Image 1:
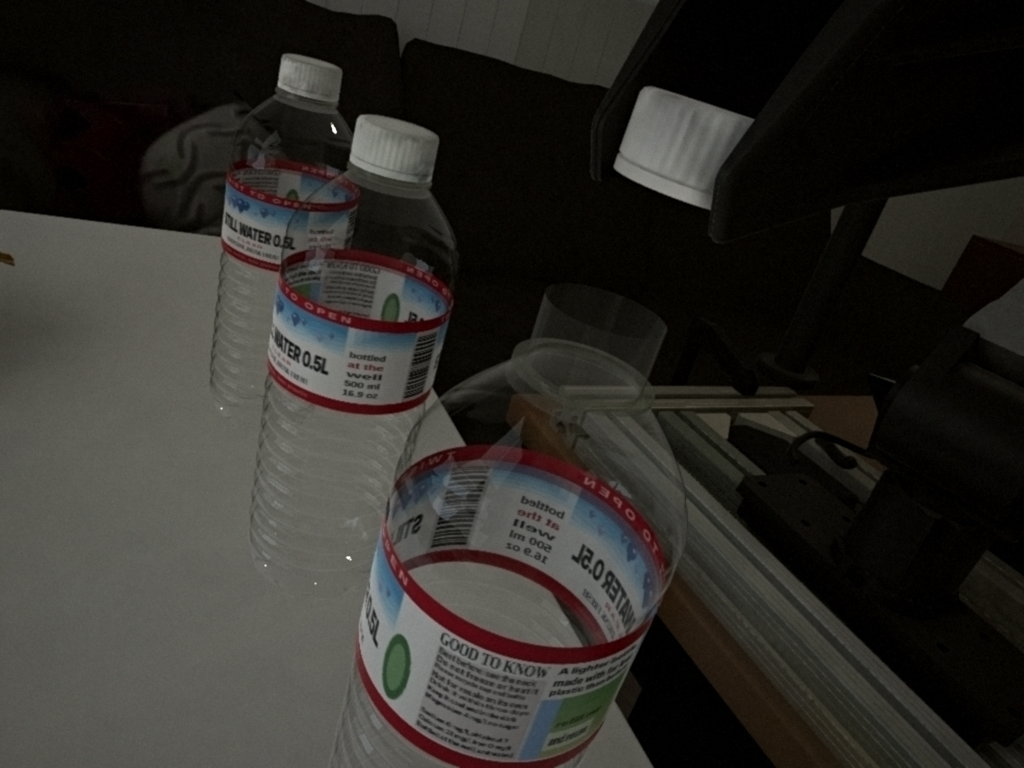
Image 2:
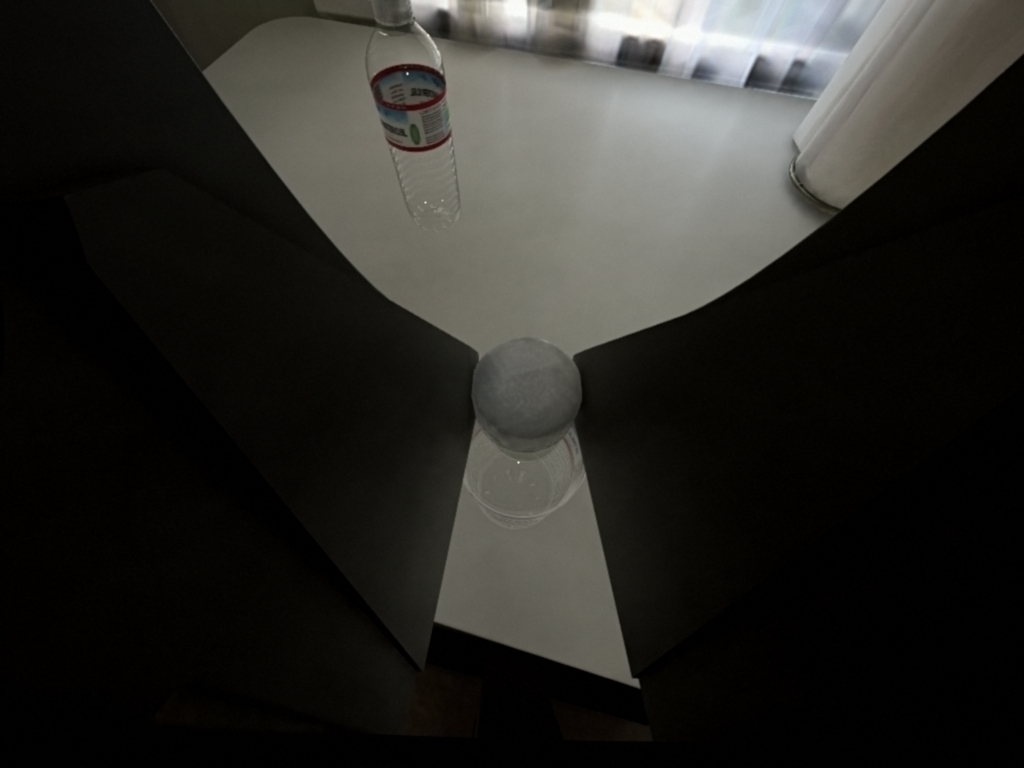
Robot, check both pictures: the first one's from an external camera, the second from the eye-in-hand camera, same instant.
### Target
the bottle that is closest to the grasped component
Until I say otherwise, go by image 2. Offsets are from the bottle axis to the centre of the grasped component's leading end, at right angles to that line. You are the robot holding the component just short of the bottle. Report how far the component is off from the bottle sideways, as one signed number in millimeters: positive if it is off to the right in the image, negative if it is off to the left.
-1.4 mm
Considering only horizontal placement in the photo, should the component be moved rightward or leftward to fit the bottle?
It should be moved rightward.
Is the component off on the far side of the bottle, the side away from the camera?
No
